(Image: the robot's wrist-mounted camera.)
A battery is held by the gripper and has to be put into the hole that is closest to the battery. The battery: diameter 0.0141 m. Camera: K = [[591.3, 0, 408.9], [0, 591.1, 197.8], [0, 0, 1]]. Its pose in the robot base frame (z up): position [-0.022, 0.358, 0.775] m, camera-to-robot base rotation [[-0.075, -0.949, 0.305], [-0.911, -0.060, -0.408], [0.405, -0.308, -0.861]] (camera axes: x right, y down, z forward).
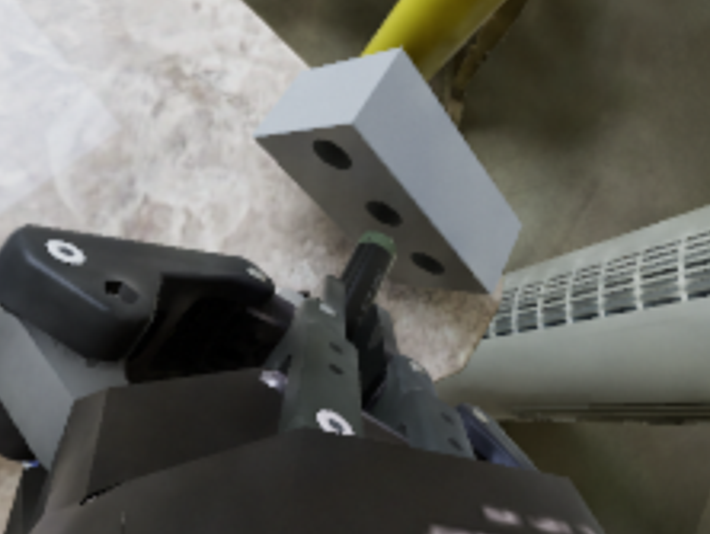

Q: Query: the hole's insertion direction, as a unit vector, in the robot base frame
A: [0.84, -0.54, 0.00]
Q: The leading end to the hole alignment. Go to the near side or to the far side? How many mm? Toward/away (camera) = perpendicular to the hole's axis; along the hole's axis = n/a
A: Hard to tell from this view: probably between 0 mm and 12 mm to the far side. I'd look again from closer, or from another side.
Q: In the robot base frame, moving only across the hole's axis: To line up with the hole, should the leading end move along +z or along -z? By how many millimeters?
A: Hard to tell from this view: probably between 16 mm -z and 5 mm -z. I'd look again from closer, or from another side.
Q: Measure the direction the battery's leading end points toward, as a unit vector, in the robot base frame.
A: [0.81, -0.53, -0.26]
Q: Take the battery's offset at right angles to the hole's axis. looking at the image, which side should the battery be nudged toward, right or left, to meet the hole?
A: left
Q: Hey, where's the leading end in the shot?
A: [380, 242]
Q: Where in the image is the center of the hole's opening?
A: [383, 213]
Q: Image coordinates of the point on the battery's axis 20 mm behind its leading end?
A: [358, 285]
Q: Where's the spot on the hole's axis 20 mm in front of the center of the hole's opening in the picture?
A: [358, 257]
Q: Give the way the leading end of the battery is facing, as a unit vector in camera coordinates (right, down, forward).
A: [0.32, -0.65, 0.69]
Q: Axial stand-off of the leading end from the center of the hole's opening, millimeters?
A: 14 mm
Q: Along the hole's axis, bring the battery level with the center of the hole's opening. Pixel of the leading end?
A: [397, 211]
